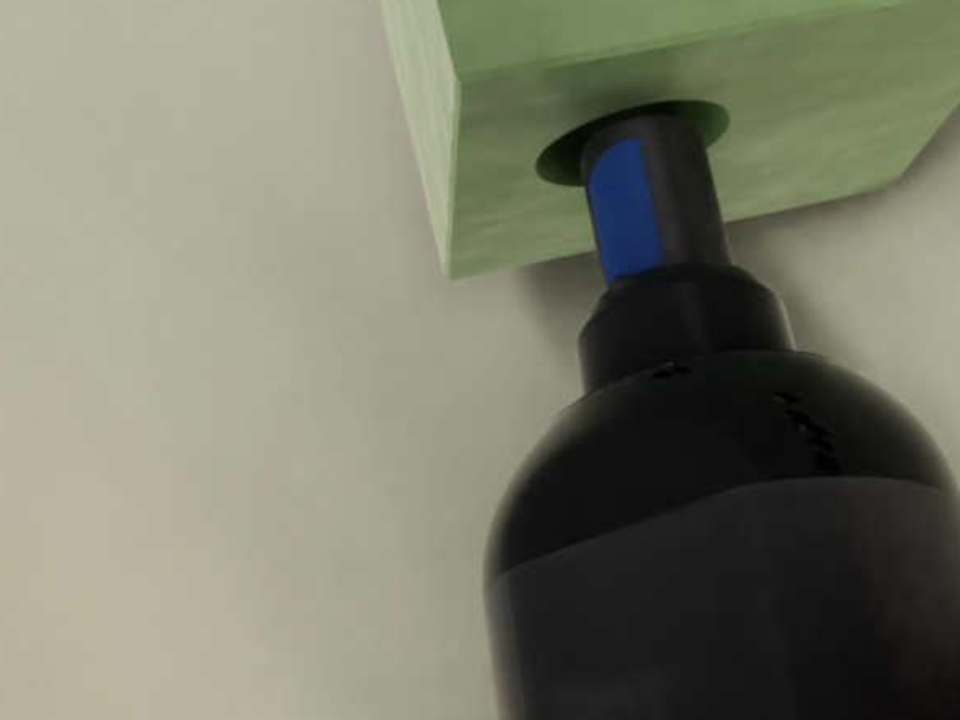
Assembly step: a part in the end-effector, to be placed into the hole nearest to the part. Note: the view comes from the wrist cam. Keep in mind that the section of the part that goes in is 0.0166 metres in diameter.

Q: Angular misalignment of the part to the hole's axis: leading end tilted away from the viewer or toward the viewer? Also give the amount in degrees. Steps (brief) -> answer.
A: If it were straight, the part would be seen about 70° from end-on
It's seen about 58° from end-on
Its back end leans 70 - 58 = 12° toward the viewer, so its leading end points away from the viewer
Answer: away, 12 deg
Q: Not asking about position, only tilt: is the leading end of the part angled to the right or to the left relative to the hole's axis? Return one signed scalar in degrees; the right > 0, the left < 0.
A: 3
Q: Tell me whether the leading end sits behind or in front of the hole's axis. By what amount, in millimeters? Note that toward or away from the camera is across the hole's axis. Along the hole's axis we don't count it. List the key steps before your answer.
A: Leading end at (641, 149), hole at (633, 145)
Gap along the axis ≈ 2.9 mm
Pushed straight in, it lands at (632, 117)
Its miss has a component of 27.2 px toward the viewer
Scale that way ≈ 4.14 px/mm
Offset = 27.2 / 4.14 = 6.6 mm
Answer: in front, 6.6 mm
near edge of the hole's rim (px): (623, 109)
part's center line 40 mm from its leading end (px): (743, 627)
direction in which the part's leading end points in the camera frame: [-0.19, -0.85, 0.49]
